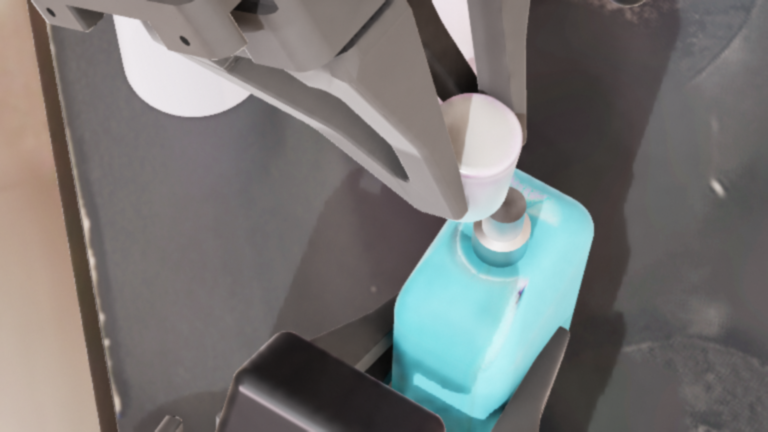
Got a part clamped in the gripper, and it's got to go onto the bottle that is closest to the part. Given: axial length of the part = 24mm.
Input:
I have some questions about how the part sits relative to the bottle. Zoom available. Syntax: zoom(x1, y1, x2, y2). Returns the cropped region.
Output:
zoom(340, 50, 580, 290)
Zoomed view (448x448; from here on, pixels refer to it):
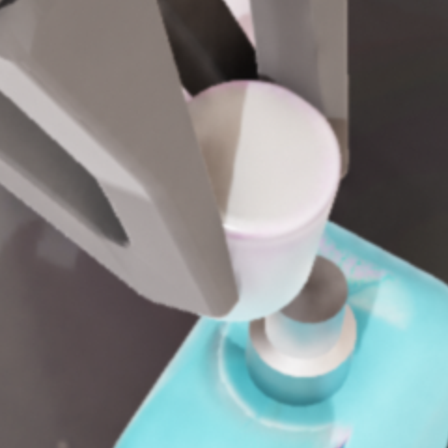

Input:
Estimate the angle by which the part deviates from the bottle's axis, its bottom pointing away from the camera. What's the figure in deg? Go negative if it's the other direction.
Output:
2

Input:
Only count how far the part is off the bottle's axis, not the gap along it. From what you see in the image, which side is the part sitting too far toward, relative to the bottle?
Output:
The left

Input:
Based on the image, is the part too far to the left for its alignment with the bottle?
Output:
Yes

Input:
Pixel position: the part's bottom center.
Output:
(229, 244)

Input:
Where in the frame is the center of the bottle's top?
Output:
(308, 288)

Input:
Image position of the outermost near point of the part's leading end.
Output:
(219, 320)

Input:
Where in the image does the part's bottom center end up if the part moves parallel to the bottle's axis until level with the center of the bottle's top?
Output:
(226, 277)
